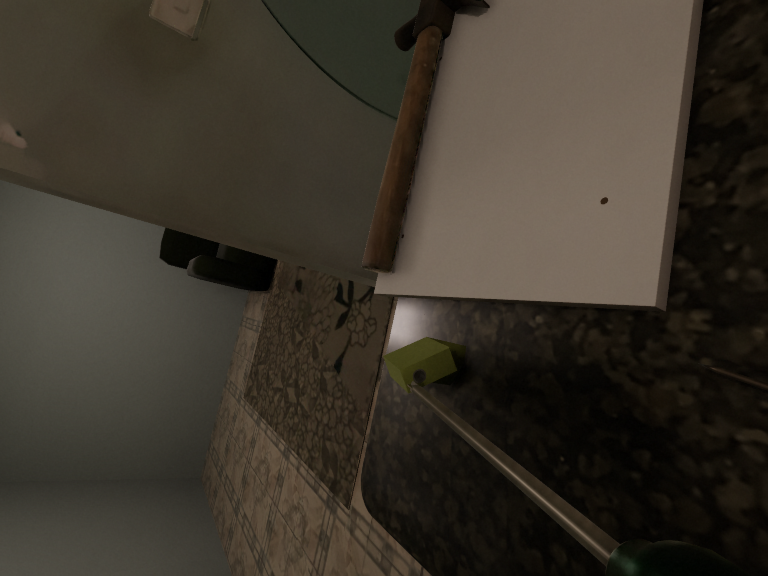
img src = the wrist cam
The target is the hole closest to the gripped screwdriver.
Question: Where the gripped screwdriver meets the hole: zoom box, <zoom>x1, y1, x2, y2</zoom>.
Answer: <zoom>370, 340, 470, 440</zoom>
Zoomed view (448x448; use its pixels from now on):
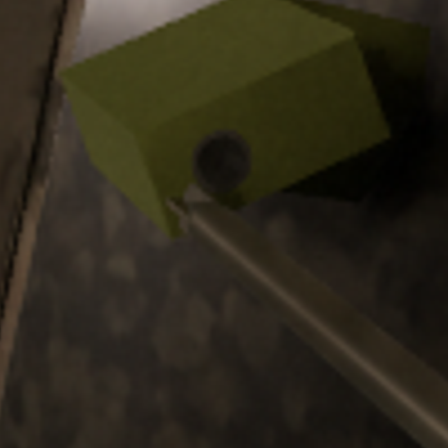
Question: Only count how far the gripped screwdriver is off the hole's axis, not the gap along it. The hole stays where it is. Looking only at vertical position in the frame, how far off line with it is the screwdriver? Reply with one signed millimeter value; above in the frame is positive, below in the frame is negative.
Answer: -2.6 mm
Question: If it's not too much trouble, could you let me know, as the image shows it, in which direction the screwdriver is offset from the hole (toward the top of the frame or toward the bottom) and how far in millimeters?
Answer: Toward the bottom of the frame, 2.6 mm
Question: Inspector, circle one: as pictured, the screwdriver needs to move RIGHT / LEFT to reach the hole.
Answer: Right
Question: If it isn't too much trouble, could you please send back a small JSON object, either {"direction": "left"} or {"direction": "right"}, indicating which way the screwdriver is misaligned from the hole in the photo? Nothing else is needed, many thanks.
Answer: {"direction": "left"}
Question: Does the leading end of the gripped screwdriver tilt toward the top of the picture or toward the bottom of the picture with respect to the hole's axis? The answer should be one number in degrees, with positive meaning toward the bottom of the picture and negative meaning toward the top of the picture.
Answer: +1
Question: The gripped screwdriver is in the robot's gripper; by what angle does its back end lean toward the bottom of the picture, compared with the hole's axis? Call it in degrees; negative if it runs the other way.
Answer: -1
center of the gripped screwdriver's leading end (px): [184, 202]
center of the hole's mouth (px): [221, 161]
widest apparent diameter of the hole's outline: 52 px
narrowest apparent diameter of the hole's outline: 47 px
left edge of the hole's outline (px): [197, 163]
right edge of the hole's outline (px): [246, 159]
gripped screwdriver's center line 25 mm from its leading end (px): [259, 265]
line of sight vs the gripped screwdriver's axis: 25°
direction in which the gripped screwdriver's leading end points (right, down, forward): [-0.26, -0.03, 0.96]
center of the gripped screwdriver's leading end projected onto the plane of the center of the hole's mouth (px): [164, 185]
